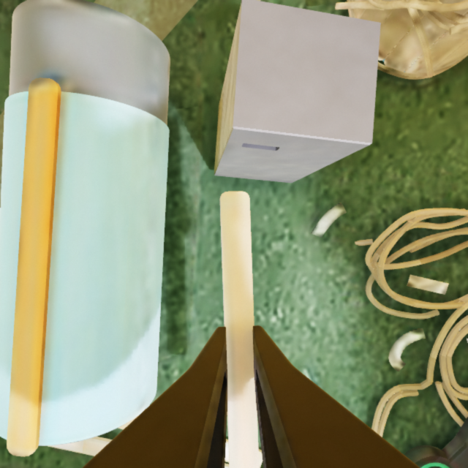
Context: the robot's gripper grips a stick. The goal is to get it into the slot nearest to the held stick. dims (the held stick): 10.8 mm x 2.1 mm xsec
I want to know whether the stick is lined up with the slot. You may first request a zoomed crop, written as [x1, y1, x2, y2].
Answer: [160, 130, 330, 300]
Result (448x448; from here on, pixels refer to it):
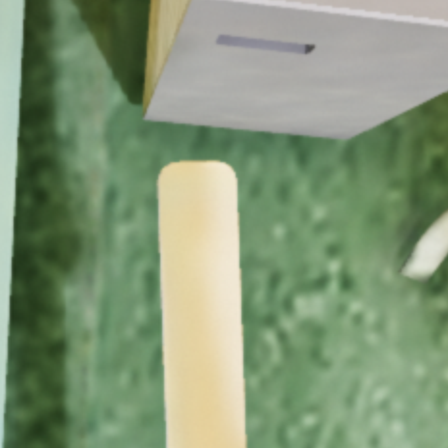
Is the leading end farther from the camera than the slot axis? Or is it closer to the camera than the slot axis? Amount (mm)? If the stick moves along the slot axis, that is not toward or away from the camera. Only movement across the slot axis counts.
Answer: 2 mm farther
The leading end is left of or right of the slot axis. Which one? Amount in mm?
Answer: 8 mm left
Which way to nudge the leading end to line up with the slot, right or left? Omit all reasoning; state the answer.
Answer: Right
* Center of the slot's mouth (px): (265, 44)
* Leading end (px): (196, 162)
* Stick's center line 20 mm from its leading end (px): (201, 307)
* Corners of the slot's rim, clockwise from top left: (219, 34), (317, 45), (308, 54), (213, 43)
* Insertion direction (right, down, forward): [0.07, -1.00, 0.00]
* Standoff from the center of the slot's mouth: 16 mm
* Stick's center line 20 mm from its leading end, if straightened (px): (185, 307)
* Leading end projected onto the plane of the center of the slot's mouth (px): (204, 45)
